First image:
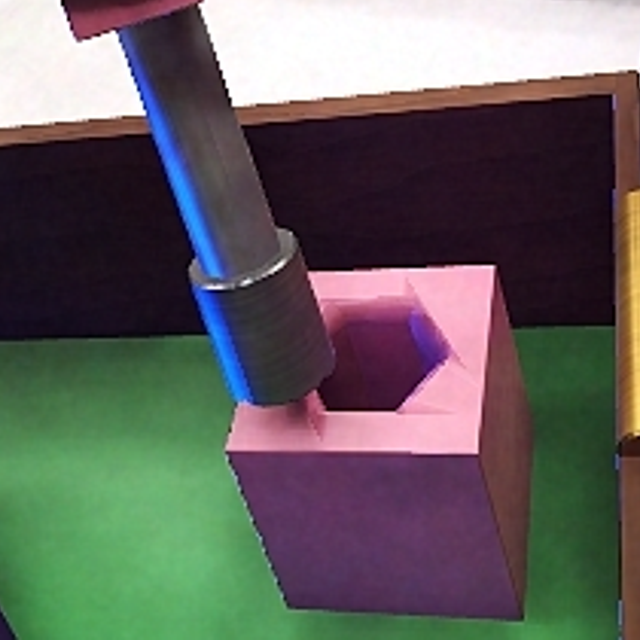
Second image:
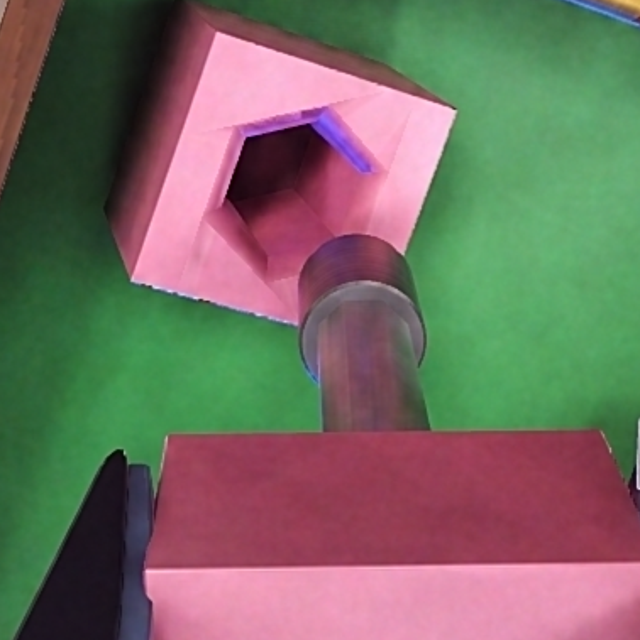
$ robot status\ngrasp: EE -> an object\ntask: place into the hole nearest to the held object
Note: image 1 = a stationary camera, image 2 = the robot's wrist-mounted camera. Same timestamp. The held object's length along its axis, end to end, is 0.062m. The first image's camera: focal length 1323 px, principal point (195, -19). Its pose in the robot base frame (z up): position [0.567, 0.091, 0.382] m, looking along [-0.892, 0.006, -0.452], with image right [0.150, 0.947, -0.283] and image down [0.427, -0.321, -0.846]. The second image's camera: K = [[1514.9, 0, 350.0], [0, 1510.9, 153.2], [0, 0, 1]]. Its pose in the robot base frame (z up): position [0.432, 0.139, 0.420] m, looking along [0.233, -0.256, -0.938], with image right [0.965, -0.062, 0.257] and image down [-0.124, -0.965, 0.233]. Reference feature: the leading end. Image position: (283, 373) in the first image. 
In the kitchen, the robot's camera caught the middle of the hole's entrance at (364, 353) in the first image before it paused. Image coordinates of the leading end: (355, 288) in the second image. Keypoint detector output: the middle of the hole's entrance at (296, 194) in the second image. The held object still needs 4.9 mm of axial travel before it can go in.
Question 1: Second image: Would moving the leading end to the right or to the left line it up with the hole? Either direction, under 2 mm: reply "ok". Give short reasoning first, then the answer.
Leading end at (355, 288), hole at (296, 194)
Gap along the axis ≈ 4.9 mm
Pushed straight in, it lands at (343, 272)
Its miss has a component of 46.0 px to the right
Scale that way ≈ 9.78 px/mm
Offset = 46.0 / 9.78 = 4.7 mm
So: Left
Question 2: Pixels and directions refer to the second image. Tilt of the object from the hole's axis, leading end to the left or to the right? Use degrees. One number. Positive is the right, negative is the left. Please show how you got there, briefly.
Leading end at (355, 288)
50 mm back along its center line: (390, 548)
If it were straight, that would be at (550, 524)
The difference has a component of 155.5 px to the left
At about 14.41 px/mm, that's 155.5 / 14.41 = 10.8 mm
Its rear end leans asin(10.8 / 50) = 12° that way, so its leading end points to the right
So: 12
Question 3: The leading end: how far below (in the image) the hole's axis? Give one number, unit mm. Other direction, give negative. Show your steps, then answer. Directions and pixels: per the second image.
Leading end at (355, 288), hole at (296, 194)
Gap along the axis ≈ 4.9 mm
Pushed straight in, it lands at (343, 272)
Its miss has a component of 81.3 px toward the bottom of the picture
Scale that way ≈ 9.58 px/mm
Offset = 81.3 / 9.58 = 8.5 mm
So: 8.5
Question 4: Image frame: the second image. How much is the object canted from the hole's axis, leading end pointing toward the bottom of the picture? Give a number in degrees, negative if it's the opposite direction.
-1
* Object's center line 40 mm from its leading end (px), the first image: (157, 16)
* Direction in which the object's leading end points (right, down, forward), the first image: [0.31, 0.92, 0.25]
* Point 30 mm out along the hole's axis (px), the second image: (380, 291)
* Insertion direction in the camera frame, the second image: [-0.26, -0.23, 0.94]
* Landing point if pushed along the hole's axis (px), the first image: (295, 407)
